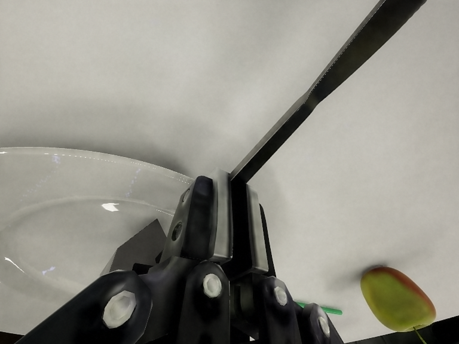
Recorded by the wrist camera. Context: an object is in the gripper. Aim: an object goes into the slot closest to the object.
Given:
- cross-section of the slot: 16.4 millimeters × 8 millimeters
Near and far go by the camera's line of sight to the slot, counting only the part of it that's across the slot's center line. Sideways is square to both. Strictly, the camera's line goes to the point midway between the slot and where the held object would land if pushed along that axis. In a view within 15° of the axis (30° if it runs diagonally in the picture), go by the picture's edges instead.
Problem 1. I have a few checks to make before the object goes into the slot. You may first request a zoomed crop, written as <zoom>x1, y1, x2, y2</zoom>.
<zoom>100, 210, 200, 310</zoom>
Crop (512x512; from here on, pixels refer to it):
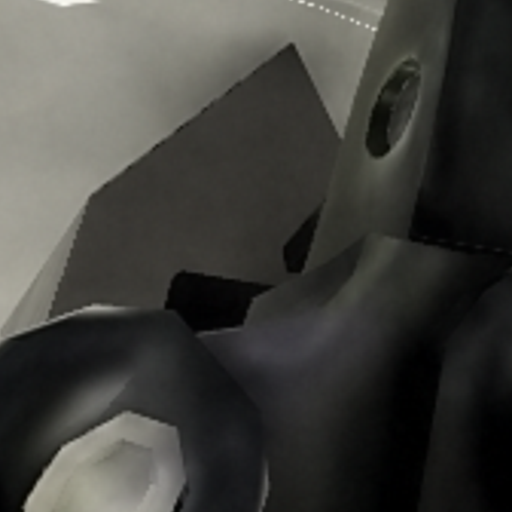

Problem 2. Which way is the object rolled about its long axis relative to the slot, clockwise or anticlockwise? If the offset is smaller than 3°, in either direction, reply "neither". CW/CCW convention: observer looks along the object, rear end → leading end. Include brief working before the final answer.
Across its leading end, its midline runs from (323, 241) to (329, 266)
Matched to the slot, that would run from (327, 241) to (324, 266)
So it's rolled about 22° anticlockwise
=> anticlockwise

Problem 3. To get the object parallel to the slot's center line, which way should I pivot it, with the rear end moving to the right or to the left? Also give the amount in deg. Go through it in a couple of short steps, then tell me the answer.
Leading end at (326, 253)
10 mm back along its center line: (364, 211)
If it were straight, that would be at (365, 210)
The difference has a component of 0.1 px to the left
At about 8.76 px/mm, that's 0.1 / 8.76 = 0.0 mm
Its rear end leans asin(0.0 / 10) = 0° that way
=> 0°

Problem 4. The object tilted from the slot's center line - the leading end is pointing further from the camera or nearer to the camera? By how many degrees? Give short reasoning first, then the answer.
If it were straight, the object would be seen about 35° from end-on
It's seen about 34° from end-on
Its rear end leans 35 - 34 = 1° nearer to the camera, so its leading end points further from the camera
=> further, 1°

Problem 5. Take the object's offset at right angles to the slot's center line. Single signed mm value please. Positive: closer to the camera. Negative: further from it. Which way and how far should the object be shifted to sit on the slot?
9.3

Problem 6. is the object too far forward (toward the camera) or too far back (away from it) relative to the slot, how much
too far back, 9.3 mm
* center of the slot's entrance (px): (240, 317)
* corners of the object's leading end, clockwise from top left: (277, 250), (365, 232), (371, 256), (282, 277)
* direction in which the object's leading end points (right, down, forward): [-0.59, 0.69, 0.43]
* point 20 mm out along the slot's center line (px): (320, 226)
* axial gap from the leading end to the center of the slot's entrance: 4.2 mm
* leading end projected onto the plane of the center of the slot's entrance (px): (310, 271)
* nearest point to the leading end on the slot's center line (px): (256, 299)
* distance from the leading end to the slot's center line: 9.6 mm
